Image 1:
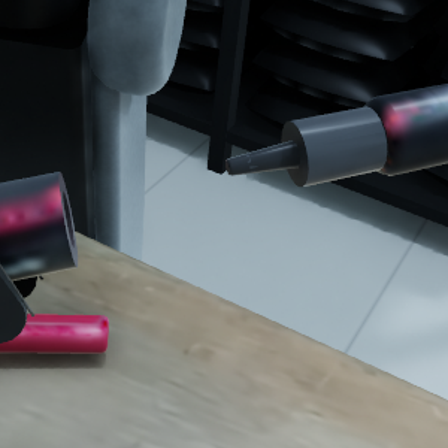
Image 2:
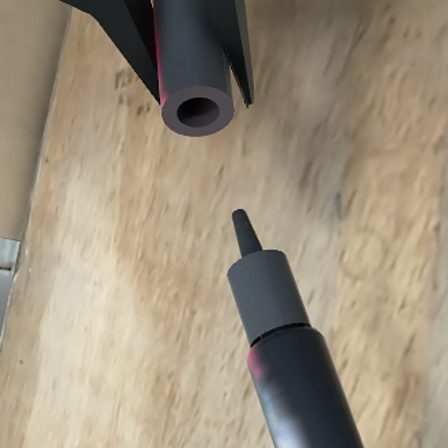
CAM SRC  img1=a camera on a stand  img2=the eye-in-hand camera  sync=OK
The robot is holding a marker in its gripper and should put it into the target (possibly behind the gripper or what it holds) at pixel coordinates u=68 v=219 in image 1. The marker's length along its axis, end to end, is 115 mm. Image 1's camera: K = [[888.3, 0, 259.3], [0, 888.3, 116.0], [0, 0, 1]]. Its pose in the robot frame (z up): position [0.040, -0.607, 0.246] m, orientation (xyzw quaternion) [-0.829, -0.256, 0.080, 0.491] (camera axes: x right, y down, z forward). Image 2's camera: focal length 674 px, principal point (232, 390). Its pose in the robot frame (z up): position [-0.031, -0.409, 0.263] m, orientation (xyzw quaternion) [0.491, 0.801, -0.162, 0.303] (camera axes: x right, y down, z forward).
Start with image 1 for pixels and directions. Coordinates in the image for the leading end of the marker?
(227, 167)
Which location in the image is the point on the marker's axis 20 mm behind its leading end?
(334, 146)
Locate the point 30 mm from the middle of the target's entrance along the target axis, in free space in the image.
(253, 182)
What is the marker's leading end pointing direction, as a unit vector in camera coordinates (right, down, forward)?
[-0.93, 0.17, -0.33]
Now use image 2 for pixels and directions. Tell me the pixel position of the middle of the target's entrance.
(198, 112)
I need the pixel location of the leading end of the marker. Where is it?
(238, 212)
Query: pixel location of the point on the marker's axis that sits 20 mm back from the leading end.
(269, 302)
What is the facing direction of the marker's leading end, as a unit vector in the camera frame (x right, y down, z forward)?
[-0.28, -0.91, 0.31]
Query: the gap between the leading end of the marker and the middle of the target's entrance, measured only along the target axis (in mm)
26.8
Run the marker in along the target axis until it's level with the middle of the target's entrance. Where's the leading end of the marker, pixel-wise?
(225, 97)
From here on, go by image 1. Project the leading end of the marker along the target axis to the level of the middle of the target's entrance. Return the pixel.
(68, 198)
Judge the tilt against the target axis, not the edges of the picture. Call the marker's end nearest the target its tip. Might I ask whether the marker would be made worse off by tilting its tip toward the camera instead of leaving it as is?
Yes
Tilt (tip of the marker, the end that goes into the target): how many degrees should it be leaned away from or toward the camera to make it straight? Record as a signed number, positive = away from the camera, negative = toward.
11.0°
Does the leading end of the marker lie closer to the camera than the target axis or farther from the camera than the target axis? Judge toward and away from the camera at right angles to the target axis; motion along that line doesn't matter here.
Farther
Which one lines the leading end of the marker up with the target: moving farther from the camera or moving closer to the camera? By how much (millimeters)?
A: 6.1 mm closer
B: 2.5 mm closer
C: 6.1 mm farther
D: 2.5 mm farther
A
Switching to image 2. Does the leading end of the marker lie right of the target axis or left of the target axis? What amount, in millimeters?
5.9 mm right
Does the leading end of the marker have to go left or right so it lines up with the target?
Left
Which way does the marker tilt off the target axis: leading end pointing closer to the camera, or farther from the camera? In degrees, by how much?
1.1° farther
